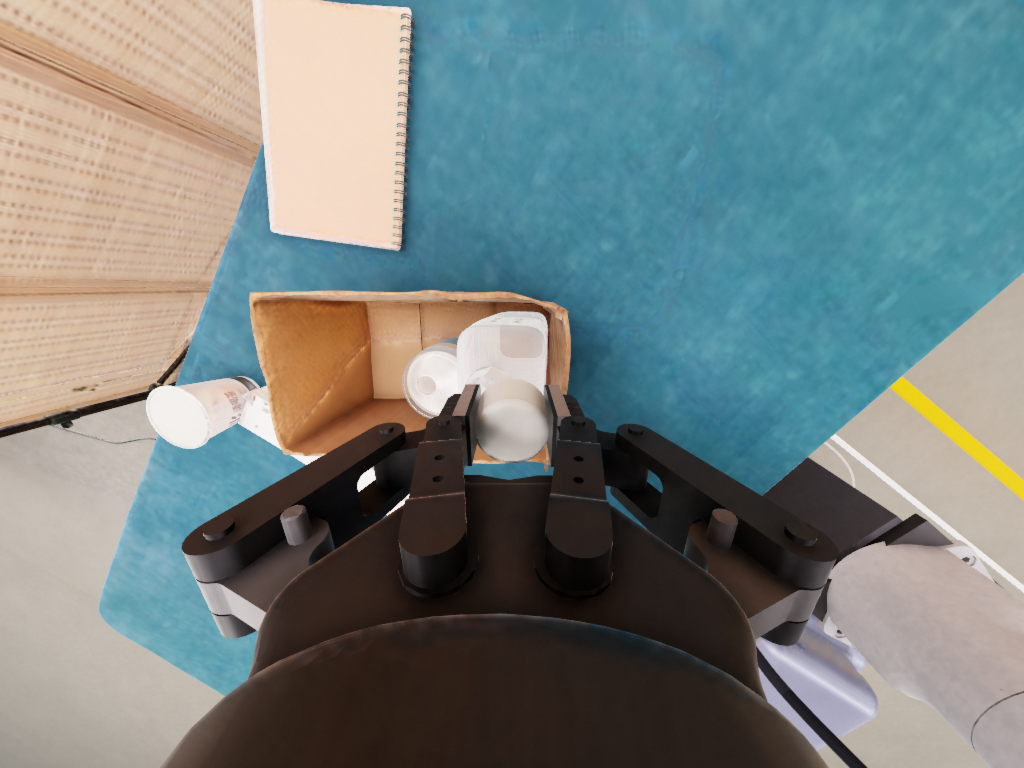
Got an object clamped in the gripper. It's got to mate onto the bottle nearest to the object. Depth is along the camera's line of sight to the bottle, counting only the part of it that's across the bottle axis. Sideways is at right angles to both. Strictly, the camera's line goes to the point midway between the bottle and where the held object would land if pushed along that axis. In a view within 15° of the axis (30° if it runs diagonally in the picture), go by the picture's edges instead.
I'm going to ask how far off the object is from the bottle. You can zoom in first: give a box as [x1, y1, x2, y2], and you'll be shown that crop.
[420, 350, 610, 540]
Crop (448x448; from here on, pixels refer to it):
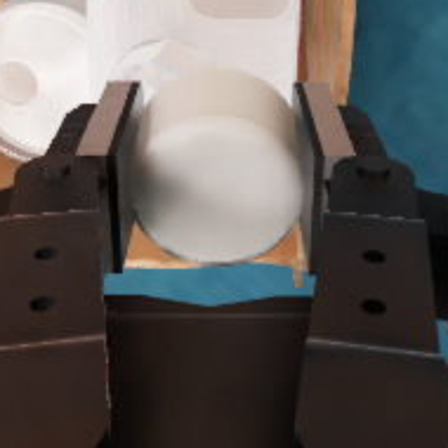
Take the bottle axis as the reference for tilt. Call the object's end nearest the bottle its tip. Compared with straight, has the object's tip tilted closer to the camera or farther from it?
Closer to the camera.
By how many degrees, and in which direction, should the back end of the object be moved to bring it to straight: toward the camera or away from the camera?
6°, toward the camera
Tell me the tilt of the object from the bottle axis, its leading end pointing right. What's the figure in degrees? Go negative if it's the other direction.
-9
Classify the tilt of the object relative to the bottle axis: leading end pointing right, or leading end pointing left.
left
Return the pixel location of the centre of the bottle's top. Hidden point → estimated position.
(155, 120)
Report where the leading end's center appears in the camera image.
(217, 140)
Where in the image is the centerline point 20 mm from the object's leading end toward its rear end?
(215, 196)
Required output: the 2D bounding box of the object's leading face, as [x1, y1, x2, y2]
[137, 67, 298, 207]
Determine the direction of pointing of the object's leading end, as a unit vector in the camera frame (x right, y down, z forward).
[0.02, -0.43, 0.90]
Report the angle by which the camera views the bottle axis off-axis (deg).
22°
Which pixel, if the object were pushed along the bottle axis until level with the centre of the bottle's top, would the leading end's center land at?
(219, 132)
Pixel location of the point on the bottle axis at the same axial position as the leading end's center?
(151, 127)
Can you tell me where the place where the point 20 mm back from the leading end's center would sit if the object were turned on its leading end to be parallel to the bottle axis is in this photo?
(204, 180)
